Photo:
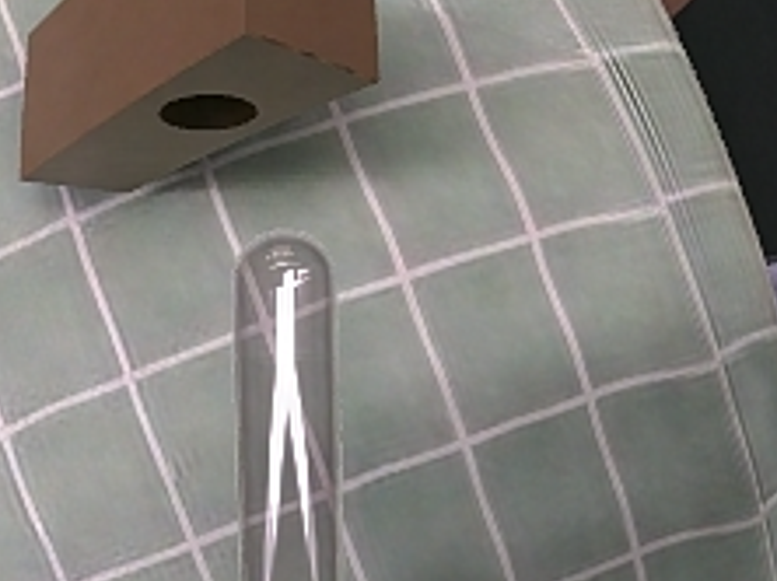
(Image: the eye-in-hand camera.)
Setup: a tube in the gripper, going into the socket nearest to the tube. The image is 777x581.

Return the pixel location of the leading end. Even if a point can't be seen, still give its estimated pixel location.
(283, 230)
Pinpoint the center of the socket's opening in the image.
(208, 113)
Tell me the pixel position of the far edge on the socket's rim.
(210, 130)
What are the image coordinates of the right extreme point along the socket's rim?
(258, 112)
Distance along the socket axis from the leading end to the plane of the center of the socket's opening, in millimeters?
28.3 mm
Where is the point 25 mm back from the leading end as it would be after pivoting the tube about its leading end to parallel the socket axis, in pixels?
(286, 363)
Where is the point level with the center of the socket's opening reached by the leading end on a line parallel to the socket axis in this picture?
(280, 92)
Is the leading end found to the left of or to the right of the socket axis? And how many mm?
14.1 mm right
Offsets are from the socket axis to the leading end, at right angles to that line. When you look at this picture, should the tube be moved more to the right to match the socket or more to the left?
left
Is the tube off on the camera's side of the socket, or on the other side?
the camera's side
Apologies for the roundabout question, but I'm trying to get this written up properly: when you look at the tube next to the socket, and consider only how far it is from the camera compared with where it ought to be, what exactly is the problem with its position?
It's too close to the camera
